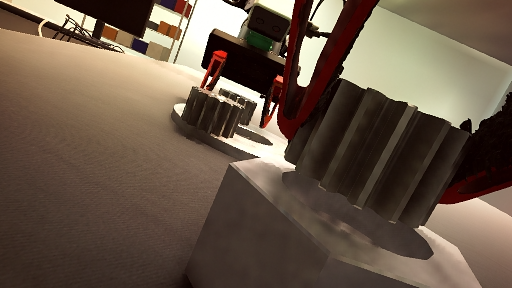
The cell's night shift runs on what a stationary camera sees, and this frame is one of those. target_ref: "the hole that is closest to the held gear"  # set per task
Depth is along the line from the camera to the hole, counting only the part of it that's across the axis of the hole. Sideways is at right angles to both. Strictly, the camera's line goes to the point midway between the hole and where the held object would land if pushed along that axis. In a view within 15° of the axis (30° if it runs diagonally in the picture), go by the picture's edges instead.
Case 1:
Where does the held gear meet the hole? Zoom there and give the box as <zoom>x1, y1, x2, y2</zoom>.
<zoom>230, 8, 510, 288</zoom>
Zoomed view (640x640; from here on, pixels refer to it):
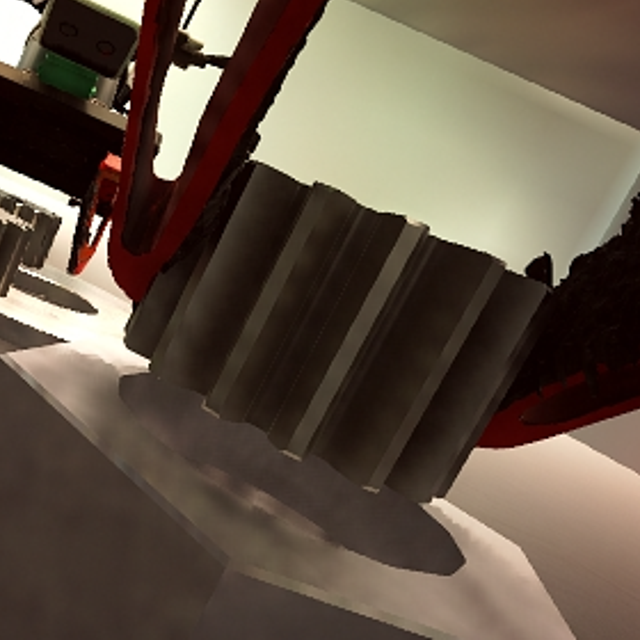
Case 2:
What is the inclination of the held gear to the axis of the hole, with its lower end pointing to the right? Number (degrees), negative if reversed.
-1
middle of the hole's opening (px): [280, 456]
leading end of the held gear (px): [272, 406]
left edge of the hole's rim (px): [124, 374]
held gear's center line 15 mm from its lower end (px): [327, 300]
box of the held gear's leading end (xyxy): [121, 331, 439, 506]
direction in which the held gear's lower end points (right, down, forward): [-0.40, 0.90, 0.18]
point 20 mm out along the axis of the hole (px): [356, 310]
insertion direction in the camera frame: [-0.39, 0.90, 0.19]
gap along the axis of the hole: 4.7 mm
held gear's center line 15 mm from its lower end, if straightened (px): [326, 299]
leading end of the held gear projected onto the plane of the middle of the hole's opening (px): [255, 438]
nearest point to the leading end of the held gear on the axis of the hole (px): [297, 423]
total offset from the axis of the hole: 4.2 mm
